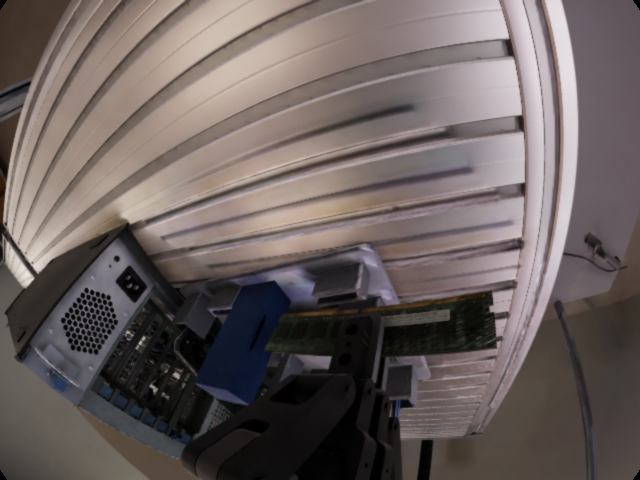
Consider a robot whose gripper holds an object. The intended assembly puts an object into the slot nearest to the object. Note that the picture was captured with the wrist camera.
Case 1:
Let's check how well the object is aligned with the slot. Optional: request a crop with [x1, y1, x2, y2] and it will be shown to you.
[230, 200, 490, 460]
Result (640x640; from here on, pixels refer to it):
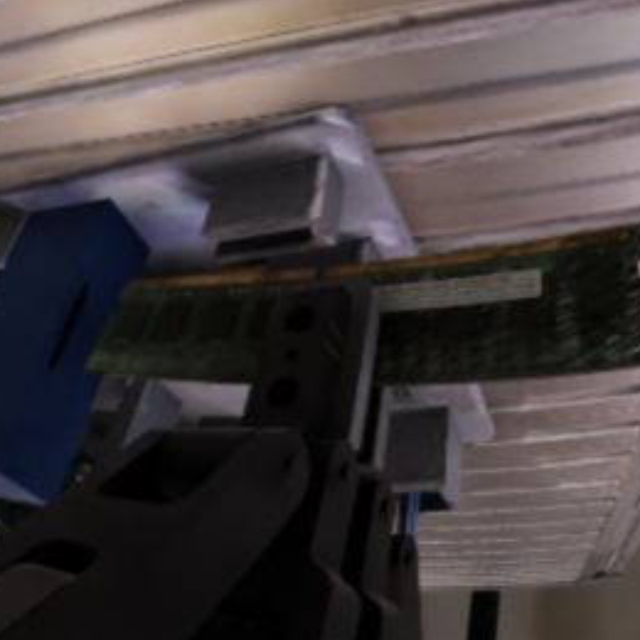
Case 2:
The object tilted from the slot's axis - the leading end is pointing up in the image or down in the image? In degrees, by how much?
Up, 3 degrees
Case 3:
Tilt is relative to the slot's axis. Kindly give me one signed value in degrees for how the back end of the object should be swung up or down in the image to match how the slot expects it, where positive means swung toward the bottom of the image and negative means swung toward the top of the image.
-3°
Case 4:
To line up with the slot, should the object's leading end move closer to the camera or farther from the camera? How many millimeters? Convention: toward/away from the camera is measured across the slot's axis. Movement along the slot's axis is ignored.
Farther, 0.1 mm
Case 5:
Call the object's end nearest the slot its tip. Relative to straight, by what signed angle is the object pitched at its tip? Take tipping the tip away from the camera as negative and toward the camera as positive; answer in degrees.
-7°
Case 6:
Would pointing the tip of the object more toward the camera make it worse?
No
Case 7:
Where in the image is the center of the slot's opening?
(69, 325)
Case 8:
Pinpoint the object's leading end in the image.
(107, 325)
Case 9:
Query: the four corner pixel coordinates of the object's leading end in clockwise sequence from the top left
(127, 279), (131, 282), (86, 373), (83, 370)
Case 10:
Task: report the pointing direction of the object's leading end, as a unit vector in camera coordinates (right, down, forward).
[-0.81, 0.21, 0.55]
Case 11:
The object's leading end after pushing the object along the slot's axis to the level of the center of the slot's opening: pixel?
(69, 326)
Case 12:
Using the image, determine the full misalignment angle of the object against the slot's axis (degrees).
8 degrees
